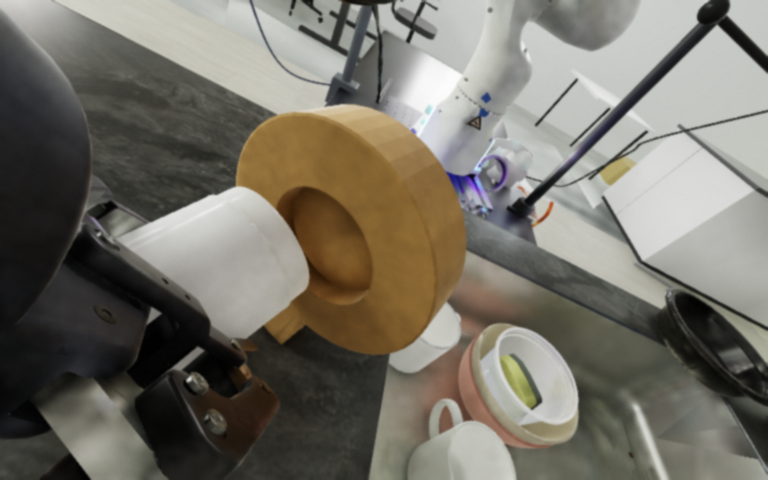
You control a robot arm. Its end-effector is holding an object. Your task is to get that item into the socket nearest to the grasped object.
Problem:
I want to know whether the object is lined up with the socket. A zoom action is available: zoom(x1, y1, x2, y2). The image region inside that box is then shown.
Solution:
zoom(120, 30, 470, 380)
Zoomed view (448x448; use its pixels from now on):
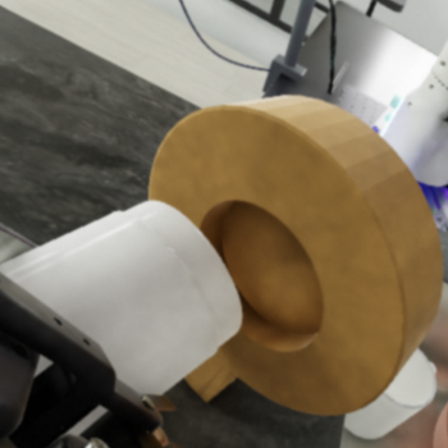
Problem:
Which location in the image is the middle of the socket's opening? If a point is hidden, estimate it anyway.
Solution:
(255, 280)
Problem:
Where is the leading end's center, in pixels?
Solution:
(192, 269)
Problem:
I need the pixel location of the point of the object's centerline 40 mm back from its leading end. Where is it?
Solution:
(105, 322)
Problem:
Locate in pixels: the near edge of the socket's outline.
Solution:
(308, 254)
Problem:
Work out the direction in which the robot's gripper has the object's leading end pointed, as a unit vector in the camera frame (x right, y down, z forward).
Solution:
[0.63, -0.51, 0.58]
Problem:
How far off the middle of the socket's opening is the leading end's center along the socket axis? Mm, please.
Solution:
9 mm
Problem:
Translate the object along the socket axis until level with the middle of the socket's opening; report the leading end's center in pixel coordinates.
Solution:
(209, 260)
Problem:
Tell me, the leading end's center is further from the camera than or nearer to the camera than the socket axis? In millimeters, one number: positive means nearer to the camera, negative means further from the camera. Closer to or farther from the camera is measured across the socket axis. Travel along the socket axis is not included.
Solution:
-22
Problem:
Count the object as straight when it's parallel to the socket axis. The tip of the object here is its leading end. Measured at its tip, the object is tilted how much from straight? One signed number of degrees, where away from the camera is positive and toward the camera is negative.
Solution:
-10.9°
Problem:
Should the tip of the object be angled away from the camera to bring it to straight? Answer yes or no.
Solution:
yes
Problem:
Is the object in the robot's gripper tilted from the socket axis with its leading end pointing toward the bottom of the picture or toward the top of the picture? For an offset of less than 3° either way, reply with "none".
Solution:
up
